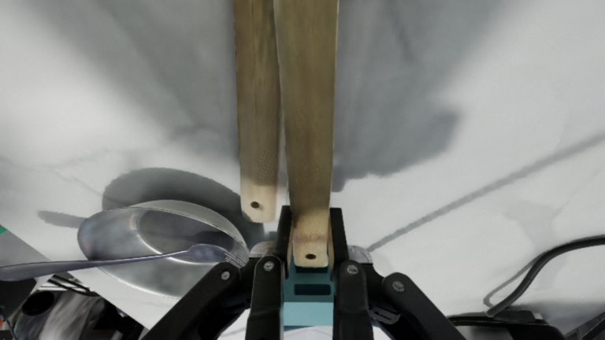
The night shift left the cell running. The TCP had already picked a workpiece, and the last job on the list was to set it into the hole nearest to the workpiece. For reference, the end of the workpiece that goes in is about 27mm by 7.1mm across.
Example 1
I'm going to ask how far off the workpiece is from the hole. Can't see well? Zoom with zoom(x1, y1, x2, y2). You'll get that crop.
zoom(230, 160, 360, 290)
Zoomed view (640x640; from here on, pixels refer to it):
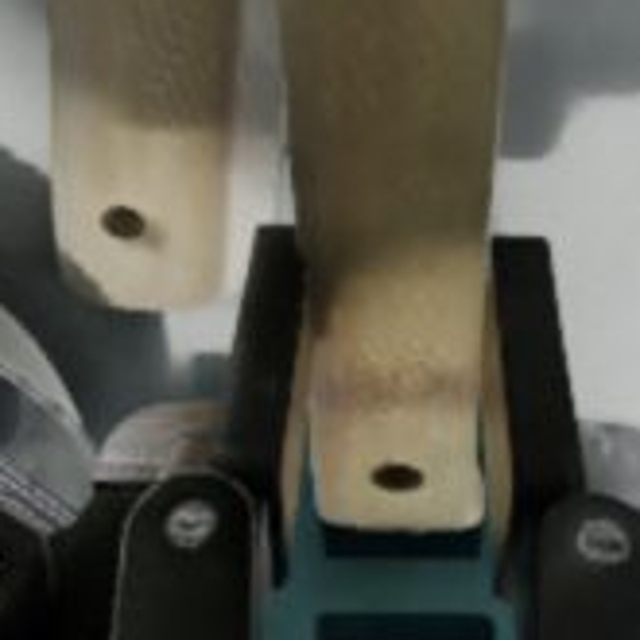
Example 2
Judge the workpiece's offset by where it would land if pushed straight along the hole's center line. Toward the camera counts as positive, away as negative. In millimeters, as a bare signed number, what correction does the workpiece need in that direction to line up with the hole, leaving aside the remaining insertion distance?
1.7
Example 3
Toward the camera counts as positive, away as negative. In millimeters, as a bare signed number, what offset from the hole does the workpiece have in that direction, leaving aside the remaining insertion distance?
-1.7
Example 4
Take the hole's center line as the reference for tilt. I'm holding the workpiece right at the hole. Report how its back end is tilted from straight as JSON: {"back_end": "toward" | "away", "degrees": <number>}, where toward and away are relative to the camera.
{"back_end": "toward", "degrees": 4}
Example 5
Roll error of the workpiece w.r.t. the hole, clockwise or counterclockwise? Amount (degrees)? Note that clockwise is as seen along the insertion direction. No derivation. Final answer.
clockwise, 2 degrees
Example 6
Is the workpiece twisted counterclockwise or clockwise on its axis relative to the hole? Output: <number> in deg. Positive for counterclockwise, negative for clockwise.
-2
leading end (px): x=401, y=515
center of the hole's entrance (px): x=402, y=534
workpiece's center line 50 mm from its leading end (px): x=399, y=339
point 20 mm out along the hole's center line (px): x=402, y=466
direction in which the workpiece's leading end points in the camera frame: [0.03, 0.76, 0.65]
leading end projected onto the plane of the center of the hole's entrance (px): x=401, y=525
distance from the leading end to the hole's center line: 1.7 mm
